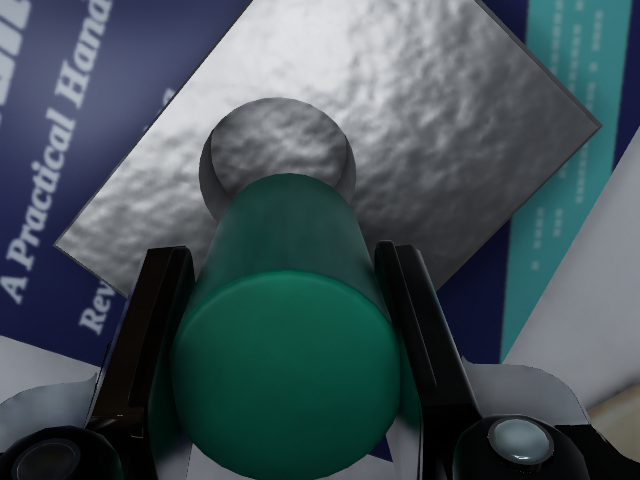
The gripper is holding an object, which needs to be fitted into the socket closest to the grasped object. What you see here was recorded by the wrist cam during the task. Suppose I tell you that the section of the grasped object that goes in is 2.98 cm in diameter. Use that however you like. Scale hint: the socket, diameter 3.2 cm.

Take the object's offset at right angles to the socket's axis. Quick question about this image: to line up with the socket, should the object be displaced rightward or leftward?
It should be displaced leftward.

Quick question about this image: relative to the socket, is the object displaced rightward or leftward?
It's displaced rightward.

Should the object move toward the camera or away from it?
toward

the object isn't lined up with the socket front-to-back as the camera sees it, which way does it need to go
forward, toward the camera

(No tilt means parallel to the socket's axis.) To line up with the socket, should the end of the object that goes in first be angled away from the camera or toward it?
toward

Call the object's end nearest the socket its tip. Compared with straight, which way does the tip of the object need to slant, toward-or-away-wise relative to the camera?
Toward the camera
